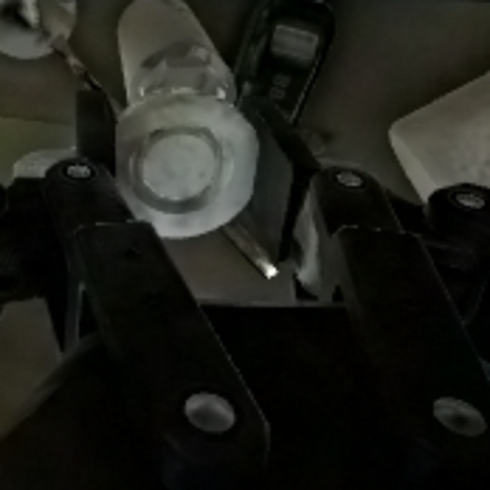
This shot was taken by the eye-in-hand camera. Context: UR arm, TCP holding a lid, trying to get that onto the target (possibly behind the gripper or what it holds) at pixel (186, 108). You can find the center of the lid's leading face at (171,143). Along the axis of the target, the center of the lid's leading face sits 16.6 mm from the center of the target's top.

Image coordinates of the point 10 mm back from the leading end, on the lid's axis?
(178,164)
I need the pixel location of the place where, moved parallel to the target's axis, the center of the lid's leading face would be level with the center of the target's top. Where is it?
(164,117)
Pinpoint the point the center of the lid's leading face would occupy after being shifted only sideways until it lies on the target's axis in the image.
(195,133)
